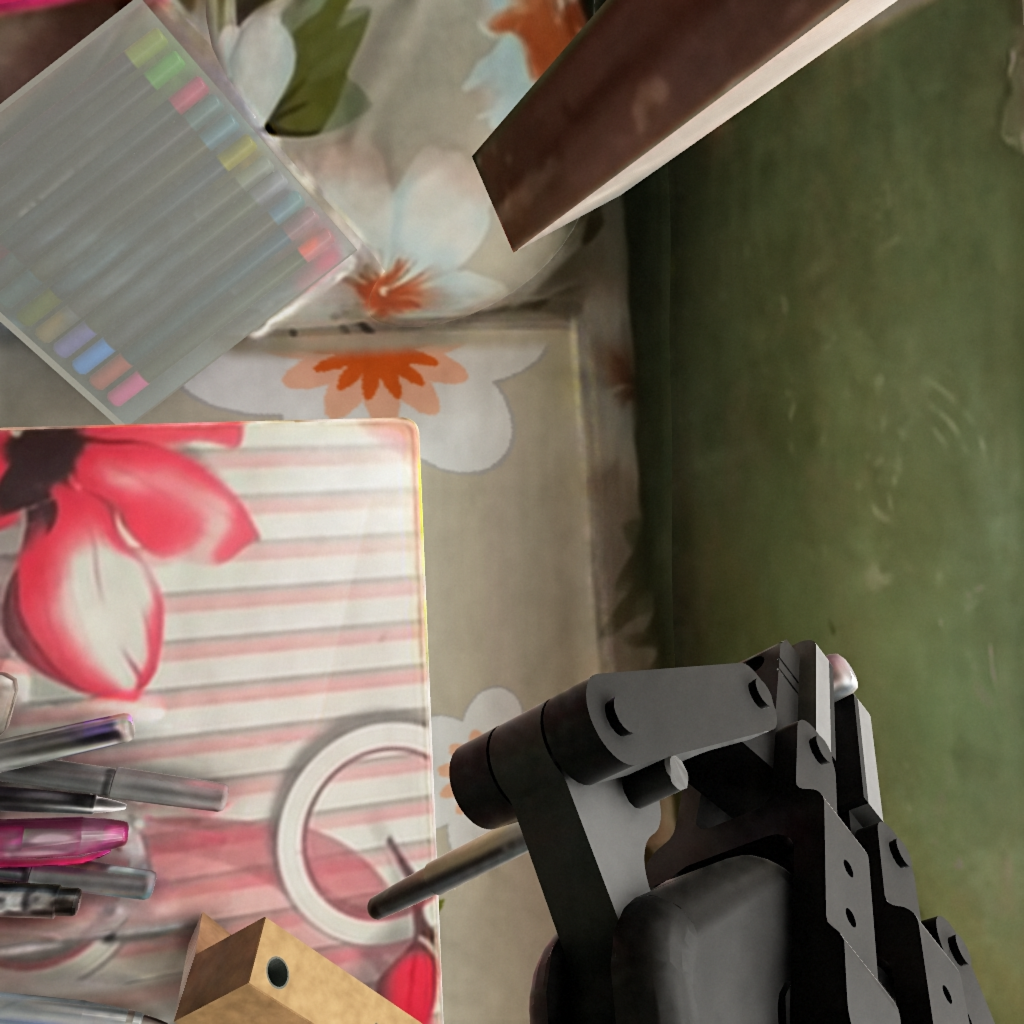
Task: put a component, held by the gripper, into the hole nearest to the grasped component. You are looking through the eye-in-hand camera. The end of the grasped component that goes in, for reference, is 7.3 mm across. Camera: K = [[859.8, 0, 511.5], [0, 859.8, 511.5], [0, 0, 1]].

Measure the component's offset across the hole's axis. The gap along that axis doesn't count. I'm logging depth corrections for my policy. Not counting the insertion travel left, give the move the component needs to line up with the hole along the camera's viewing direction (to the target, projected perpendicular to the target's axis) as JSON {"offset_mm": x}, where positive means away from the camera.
{"offset_mm": -6.6}
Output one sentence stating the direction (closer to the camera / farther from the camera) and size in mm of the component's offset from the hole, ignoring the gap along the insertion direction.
The component is 6.6 mm farther from the camera.
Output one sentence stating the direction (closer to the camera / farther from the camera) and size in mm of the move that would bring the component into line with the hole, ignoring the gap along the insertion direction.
Move it 6.6 mm closer to the camera.
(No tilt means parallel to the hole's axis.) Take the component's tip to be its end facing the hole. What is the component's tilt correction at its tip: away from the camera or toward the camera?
The tip needs 7° toward the camera.
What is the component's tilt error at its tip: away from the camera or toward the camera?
The tip is off by 7° away from the camera.
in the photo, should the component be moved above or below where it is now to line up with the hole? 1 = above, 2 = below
2
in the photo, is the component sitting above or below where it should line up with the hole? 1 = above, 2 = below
1
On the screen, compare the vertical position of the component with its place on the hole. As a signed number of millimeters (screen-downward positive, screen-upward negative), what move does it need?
+3.3 mm
